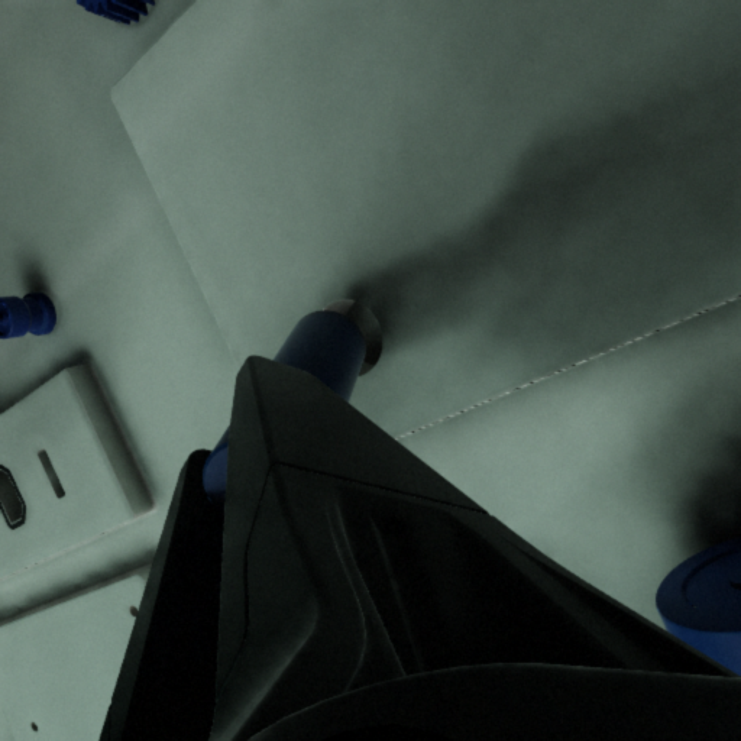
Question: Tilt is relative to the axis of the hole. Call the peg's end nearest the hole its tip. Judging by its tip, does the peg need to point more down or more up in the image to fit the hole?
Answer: down

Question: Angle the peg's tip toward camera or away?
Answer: toward
